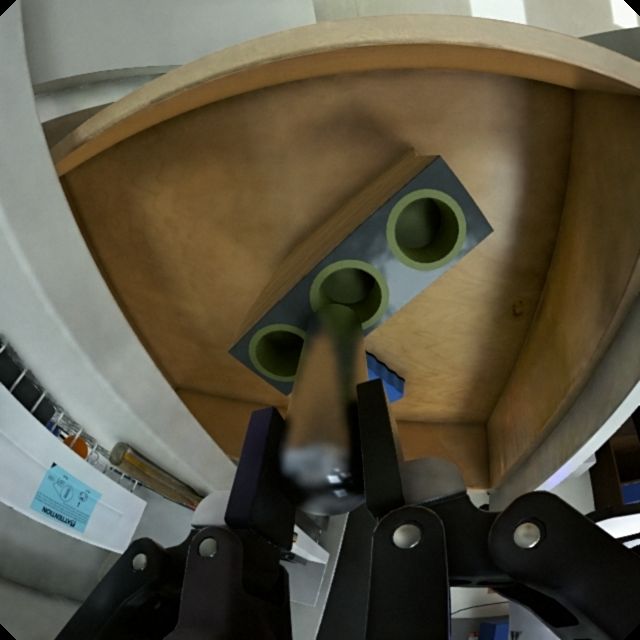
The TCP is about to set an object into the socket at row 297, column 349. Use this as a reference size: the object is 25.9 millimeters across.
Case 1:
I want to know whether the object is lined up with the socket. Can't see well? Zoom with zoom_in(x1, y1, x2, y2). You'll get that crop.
zoom_in(150, 240, 480, 570)
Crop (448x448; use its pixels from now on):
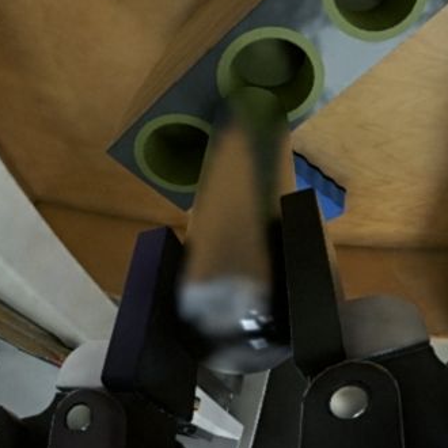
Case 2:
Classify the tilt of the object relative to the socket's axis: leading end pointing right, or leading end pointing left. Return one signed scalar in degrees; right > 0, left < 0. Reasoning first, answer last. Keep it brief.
Leading end at (251, 119)
50 mm back along its center line: (245, 207)
If it were straight, that would be at (251, 219)
The difference has a component of 5.1 px left
At about 3.99 px/mm, that's 5.1 / 3.99 = 1.3 mm
Its tail end leans asin(1.3 / 50) = 1° that way, so its leading end points right
Final answer: 1
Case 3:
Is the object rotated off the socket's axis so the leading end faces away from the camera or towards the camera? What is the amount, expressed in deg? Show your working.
If it were straight, the object would be seen about 31° from end-on
It's seen about 26° from end-on
Its tail end leans 31 - 26 = 5° towards the camera, so its leading end points away from the camera
Final answer: Away, 5°
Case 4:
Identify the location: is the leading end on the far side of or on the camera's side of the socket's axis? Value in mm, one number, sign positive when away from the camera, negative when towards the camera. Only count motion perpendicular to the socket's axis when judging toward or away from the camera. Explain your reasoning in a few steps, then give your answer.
Leading end at (251, 119), socket at (271, 78)
Gap along the axis ≈ 1.5 mm
Pushed straight in, it lands at (251, 117)
Its miss has a component of 37.3 px away from the camera
Scale that way ≈ 2.55 px/mm
Offset = 37.3 / 2.55 = 14.6 mm
Final answer: 14.6
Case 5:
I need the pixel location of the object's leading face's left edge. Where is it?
(215, 120)
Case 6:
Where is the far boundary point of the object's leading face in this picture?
(253, 150)
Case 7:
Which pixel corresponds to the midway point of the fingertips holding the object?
(240, 241)
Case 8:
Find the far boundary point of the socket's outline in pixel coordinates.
(272, 116)
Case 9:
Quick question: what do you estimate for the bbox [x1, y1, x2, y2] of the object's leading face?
[215, 85, 287, 150]
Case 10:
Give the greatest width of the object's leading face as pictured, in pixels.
72 px
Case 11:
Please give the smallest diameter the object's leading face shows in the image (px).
65 px
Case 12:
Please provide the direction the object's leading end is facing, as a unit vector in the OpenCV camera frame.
[0.07, -0.42, 0.91]
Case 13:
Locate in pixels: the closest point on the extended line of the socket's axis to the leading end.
(271, 80)
